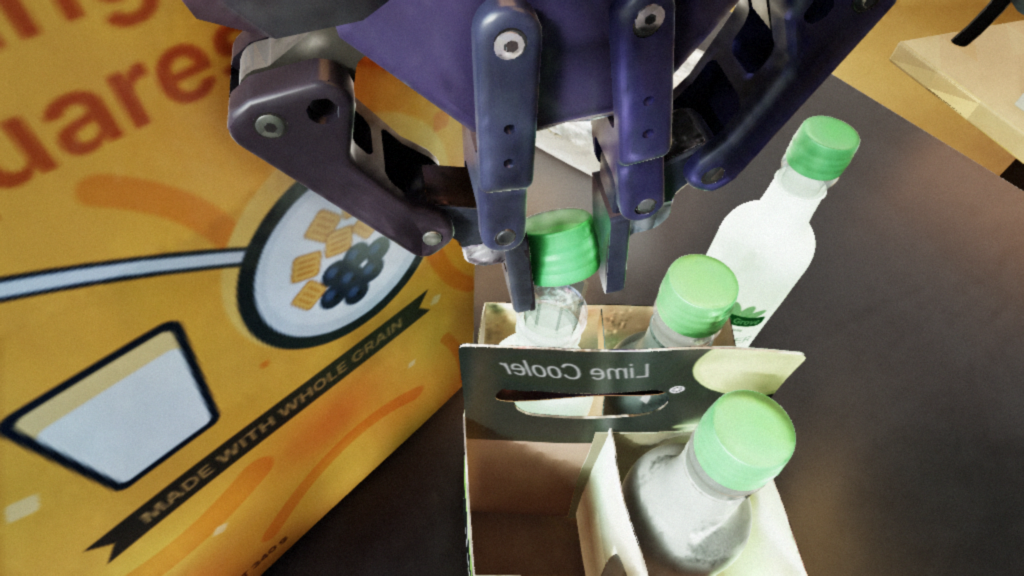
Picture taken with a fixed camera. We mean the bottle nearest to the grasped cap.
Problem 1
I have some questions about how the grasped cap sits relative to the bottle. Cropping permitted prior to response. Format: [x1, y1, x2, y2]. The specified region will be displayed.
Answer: [500, 200, 650, 350]
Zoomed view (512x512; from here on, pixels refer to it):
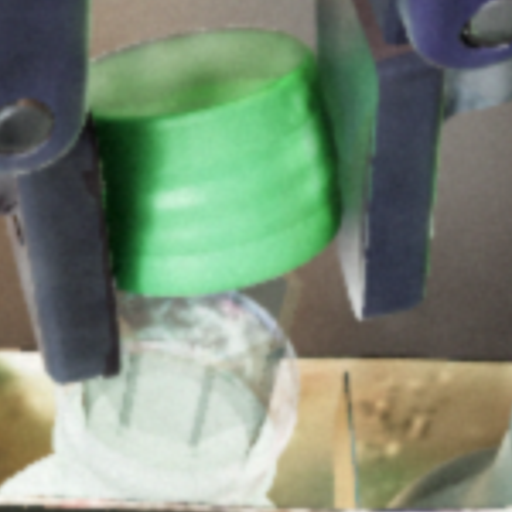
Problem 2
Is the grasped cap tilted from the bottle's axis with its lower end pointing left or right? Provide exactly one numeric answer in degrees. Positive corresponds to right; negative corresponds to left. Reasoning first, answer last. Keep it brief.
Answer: Lower end at (212,241)
10 mm back along its center line: (195,144)
If it were straight, that would be at (226,172)
The difference has a component of 37.0 px left
At about 10.87 px/mm, that's 37.0 / 10.87 = 3.4 mm
Its back end leans asin(3.4 / 10) = 20° that way, so its lower end points right
Answer: 20
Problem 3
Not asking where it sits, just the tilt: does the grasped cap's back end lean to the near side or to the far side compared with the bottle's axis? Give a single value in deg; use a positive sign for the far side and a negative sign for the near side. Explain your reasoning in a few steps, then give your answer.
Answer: If it were straight, the grasped cap would be seen about 40° from end-on
It's seen about 67° from end-on
Its back end leans 67 - 40 = 27° to the far side, so its lower end points to the near side
Answer: 27
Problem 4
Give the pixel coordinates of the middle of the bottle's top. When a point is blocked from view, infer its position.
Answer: (196,287)
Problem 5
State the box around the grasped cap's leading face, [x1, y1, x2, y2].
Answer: [82, 188, 344, 301]
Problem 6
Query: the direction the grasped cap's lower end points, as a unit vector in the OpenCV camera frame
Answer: [0.20, 0.90, 0.40]
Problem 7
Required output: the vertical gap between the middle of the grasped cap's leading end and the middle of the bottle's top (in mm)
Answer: 7.4 mm
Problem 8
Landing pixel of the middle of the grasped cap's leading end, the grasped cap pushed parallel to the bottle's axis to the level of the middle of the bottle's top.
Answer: (202,289)
